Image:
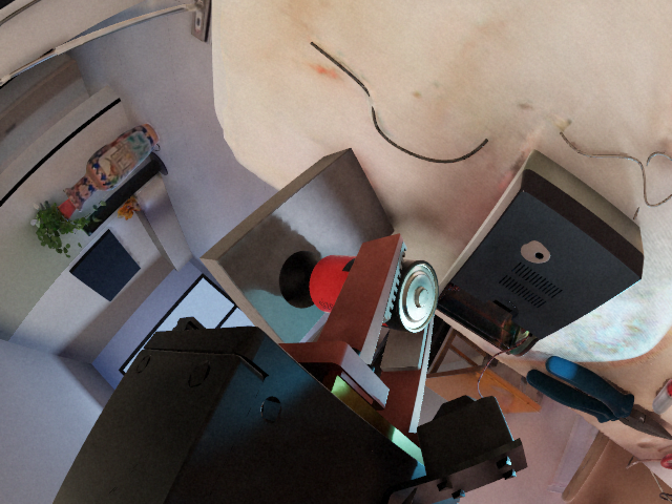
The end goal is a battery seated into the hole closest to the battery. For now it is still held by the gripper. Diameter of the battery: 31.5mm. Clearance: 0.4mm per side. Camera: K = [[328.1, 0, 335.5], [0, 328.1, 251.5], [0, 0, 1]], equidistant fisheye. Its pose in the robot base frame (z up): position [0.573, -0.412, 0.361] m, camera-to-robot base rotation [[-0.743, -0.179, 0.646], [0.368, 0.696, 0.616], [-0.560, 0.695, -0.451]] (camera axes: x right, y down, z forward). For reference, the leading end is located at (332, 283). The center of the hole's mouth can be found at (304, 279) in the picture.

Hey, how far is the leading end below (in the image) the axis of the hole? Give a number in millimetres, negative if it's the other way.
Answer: 0.0
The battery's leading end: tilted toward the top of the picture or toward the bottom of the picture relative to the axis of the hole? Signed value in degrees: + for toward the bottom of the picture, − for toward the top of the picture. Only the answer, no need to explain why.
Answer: -1
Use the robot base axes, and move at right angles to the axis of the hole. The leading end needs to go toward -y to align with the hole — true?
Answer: Yes
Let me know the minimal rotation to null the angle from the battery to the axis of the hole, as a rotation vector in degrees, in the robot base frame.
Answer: [0, 0, 1]
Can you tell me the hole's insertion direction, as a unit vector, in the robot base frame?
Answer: [0.97, 0.23, 0.00]
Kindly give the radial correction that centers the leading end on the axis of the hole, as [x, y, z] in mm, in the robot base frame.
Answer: [1.7, -7.3, 5.5]
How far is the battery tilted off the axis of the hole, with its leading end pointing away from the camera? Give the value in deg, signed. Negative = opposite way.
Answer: -1
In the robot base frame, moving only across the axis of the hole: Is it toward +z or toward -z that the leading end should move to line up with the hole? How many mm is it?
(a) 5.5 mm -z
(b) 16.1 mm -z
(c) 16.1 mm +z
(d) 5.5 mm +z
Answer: d
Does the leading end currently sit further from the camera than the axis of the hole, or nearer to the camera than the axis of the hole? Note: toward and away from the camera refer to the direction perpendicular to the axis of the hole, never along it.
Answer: Further
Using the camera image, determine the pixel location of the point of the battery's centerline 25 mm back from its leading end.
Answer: (365, 289)
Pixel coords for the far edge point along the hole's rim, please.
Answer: (326, 283)
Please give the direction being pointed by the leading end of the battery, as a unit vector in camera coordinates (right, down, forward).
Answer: [-0.66, -0.03, 0.75]
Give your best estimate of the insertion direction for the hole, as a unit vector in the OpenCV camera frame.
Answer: [-0.64, -0.02, 0.77]
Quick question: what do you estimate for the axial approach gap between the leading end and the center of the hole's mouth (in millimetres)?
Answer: 13.4
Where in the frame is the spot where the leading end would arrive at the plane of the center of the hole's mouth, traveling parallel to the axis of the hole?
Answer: (317, 281)
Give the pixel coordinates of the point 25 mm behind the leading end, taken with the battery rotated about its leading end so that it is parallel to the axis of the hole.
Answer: (364, 288)
